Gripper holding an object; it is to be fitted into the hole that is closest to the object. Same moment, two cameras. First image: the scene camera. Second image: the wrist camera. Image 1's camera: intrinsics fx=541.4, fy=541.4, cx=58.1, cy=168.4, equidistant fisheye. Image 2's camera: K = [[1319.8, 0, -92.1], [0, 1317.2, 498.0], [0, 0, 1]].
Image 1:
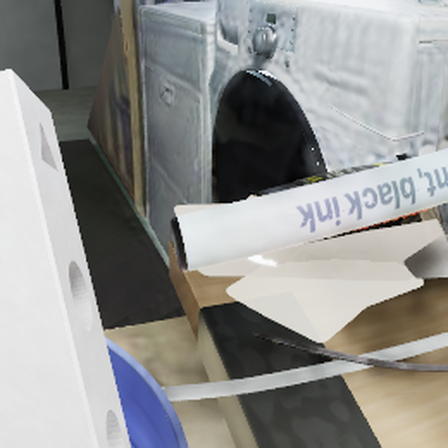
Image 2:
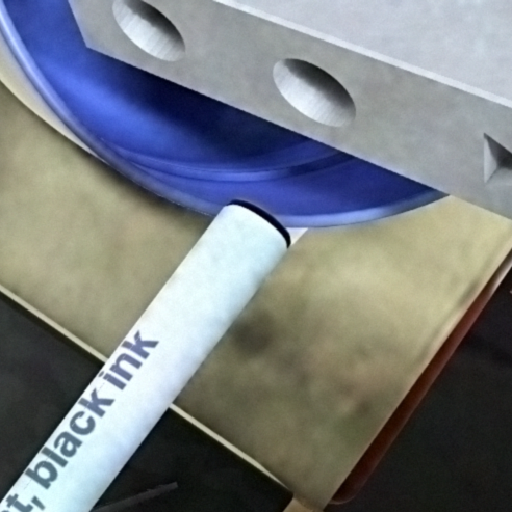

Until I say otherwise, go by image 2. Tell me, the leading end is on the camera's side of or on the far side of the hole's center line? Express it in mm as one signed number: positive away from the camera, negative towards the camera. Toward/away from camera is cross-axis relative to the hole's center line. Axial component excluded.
-0.4

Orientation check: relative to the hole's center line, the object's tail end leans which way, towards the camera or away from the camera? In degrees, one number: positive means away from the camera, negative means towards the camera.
7
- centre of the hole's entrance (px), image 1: (81, 295)
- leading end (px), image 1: (175, 245)
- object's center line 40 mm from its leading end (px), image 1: (412, 185)
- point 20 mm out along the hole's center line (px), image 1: (212, 259)
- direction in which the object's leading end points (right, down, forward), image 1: [-0.97, 0.22, 0.12]
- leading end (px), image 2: (262, 219)
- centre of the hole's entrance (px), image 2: (313, 93)
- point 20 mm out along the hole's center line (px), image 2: (207, 232)
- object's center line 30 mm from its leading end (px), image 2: (97, 438)
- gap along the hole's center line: 15.3 mm
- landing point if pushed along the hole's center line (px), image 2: (344, 112)
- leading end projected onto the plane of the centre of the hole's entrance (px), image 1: (77, 271)

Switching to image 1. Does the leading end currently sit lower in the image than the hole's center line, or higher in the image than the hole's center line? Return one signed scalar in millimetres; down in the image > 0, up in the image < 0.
-3.6

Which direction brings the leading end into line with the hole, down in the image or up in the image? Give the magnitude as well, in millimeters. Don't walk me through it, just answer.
down, 3.6 mm
